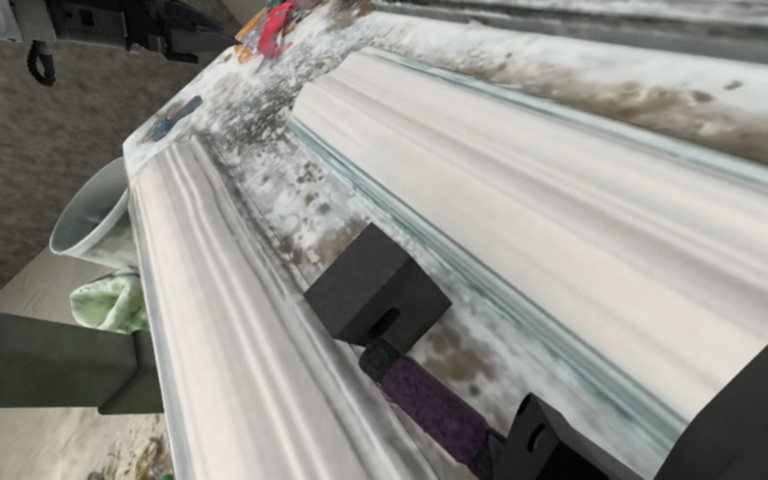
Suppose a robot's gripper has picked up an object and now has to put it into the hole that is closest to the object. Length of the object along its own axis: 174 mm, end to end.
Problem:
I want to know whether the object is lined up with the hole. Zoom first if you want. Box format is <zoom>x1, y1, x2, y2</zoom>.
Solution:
<zoom>290, 250, 520, 480</zoom>
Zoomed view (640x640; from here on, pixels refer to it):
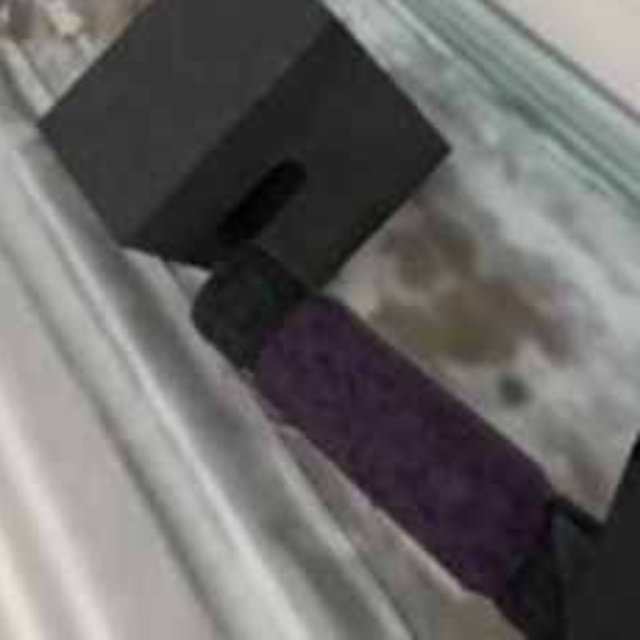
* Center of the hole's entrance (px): (262, 204)
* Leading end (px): (215, 273)
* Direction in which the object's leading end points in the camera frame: [-0.76, -0.49, 0.44]
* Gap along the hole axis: 5 mm
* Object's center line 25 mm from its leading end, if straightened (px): (306, 392)
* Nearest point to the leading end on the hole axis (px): (278, 222)
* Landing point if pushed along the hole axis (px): (200, 253)
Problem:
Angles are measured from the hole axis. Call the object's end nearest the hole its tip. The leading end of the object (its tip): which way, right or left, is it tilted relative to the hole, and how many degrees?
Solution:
Left, 10°
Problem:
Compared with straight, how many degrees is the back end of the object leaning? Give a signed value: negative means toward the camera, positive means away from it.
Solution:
+8°
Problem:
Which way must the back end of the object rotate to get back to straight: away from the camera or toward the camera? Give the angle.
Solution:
Toward the camera, 8°
